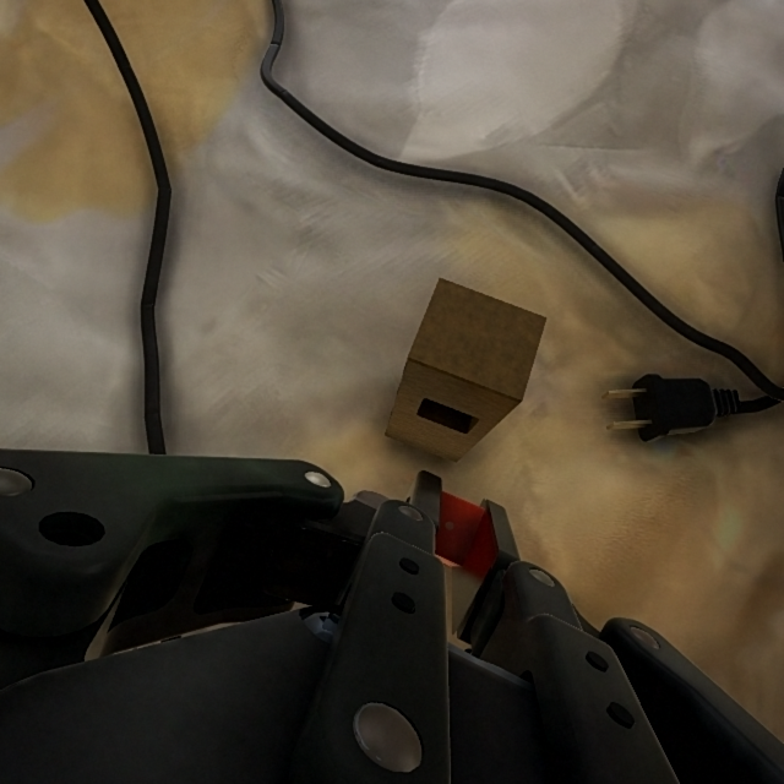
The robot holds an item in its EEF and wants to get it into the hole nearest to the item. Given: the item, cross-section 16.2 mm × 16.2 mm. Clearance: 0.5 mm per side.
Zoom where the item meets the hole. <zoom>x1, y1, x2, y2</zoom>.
<zoom>390, 310, 670, 590</zoom>
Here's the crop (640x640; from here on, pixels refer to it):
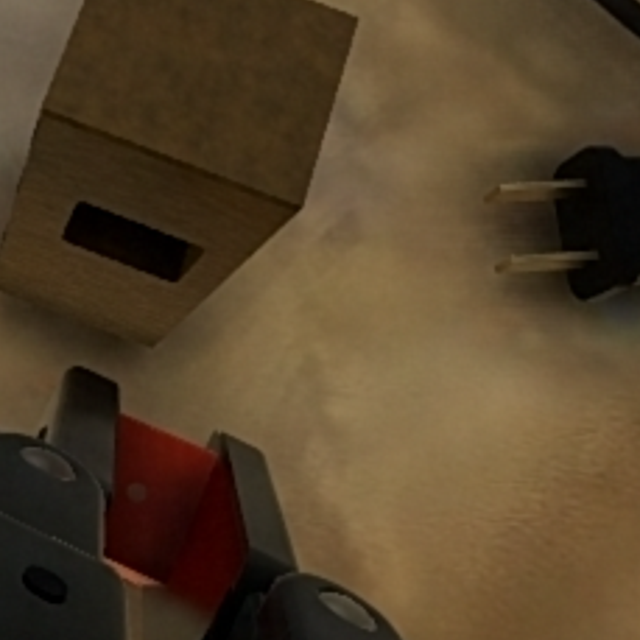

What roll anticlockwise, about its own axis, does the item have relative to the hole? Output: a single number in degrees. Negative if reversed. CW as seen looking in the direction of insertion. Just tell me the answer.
11

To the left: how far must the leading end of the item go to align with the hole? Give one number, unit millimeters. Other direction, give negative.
11.5

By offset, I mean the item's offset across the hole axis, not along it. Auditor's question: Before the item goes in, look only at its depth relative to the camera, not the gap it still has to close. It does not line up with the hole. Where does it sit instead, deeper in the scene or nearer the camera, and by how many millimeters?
Deeper in the scene, 2.0 mm

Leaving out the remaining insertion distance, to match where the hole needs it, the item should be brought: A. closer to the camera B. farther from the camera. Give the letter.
A
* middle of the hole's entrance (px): [129, 244]
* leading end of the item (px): [160, 441]
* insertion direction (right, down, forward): [0.35, -0.87, 0.34]
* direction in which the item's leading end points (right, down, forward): [0.42, -0.85, 0.34]

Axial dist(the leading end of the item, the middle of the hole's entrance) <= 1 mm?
no
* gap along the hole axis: 22.5 mm
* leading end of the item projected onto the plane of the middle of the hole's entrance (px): [212, 277]
